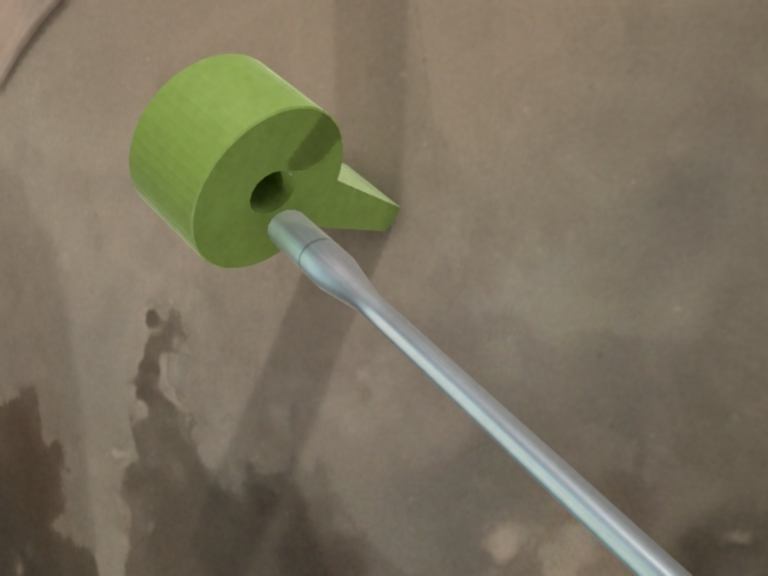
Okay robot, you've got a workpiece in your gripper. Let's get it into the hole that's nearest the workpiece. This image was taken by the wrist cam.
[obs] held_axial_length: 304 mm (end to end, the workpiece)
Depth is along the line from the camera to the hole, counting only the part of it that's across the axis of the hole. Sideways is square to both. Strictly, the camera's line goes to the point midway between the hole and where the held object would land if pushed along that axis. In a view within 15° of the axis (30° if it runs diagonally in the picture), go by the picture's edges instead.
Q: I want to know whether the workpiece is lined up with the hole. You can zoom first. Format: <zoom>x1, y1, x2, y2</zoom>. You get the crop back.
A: <zoom>190, 140, 390, 340</zoom>
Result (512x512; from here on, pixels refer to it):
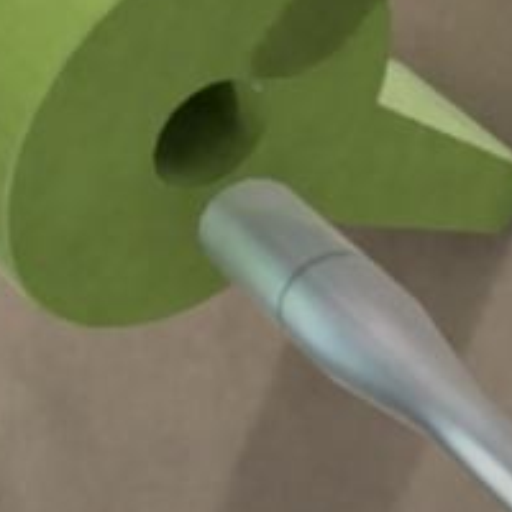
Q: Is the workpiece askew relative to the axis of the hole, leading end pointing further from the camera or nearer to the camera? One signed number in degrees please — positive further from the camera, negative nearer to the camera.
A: 16.2
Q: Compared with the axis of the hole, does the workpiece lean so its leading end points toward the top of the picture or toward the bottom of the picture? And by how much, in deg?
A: 0.1° down
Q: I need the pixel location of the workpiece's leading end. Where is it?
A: x=250, y=224
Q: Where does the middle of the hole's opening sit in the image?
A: x=212, y=134
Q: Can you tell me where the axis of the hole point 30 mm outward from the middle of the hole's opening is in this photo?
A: x=363, y=266
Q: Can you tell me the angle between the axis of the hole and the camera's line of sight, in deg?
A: 54.5
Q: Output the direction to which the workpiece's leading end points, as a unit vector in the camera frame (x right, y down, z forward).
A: [-0.58, -0.50, 0.65]
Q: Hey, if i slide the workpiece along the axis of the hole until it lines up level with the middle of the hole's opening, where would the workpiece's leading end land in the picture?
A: x=184, y=165
